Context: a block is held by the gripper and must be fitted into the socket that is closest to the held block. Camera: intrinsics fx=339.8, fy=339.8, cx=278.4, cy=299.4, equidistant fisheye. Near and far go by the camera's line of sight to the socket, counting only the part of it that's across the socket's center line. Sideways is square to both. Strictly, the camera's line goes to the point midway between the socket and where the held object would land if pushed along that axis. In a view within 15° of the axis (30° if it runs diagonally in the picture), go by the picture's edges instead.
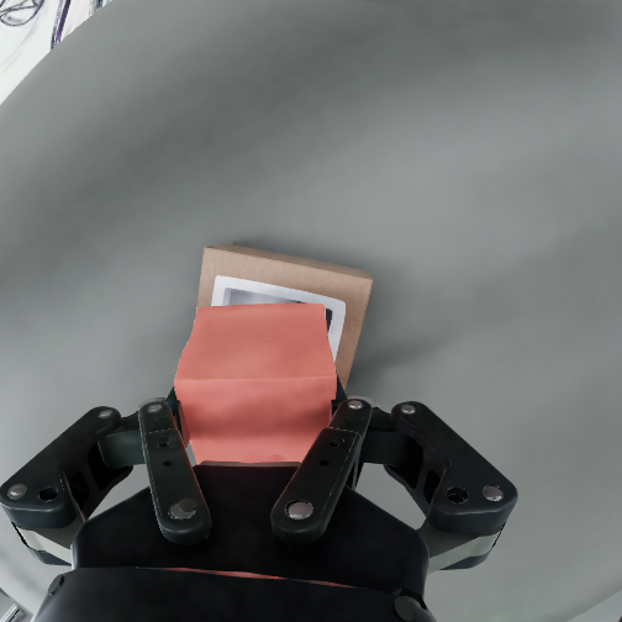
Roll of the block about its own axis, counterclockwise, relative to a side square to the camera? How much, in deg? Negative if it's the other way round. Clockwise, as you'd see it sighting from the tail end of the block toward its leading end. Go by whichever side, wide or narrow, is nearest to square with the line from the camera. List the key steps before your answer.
Across its leading end, its midline runs from (204, 354) to (324, 351)
Square to the camera, that would run from (204, 351) to (324, 354)
So it's rolled about 4° counterclockwise
=> 4
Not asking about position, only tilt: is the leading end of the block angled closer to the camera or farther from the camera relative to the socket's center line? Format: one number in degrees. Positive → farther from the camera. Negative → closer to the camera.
-7
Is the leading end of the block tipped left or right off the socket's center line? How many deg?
left, 16 deg
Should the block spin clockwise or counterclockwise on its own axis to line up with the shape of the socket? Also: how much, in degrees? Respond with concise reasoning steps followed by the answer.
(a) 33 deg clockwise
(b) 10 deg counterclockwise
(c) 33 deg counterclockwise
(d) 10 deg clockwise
Across its leading end, its midline runs from (204, 354) to (324, 351)
Matched to the socket, that would run from (204, 345) to (323, 360)
So it's rolled about 10° counterclockwise
=> d
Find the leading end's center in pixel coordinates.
(264, 353)
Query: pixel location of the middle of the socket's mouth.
(270, 346)
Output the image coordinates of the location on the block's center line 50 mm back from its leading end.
(263, 421)
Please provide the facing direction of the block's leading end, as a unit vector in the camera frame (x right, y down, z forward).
[-0.02, -0.44, 0.90]
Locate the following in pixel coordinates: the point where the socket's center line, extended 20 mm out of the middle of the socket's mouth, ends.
(263, 359)
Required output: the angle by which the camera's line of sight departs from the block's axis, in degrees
35 deg
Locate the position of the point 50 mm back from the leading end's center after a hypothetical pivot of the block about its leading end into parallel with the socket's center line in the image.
(239, 398)
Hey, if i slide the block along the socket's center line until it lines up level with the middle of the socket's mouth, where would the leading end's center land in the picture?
(271, 340)
